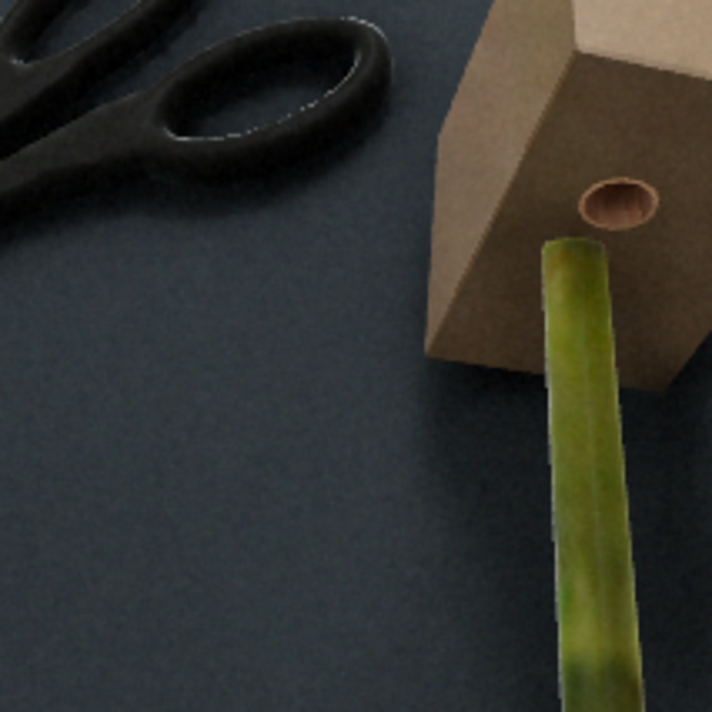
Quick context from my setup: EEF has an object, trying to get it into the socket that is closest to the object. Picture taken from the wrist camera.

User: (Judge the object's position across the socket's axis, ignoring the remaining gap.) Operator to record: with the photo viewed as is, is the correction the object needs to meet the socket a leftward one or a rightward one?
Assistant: Rightward
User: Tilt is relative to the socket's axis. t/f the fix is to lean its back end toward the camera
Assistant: true
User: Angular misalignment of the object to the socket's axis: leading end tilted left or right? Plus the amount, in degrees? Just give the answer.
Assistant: 0.5° right
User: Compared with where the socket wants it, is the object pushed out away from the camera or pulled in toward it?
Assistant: Pushed out
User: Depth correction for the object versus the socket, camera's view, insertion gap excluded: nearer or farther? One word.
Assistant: nearer
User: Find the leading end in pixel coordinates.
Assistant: (573, 242)
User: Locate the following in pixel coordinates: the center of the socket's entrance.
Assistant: (618, 204)
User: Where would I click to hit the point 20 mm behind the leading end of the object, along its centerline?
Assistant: (582, 418)
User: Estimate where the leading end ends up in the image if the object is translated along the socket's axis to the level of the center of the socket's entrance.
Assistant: (571, 216)
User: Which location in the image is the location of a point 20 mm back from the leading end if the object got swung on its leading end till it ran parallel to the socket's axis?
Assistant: (583, 408)
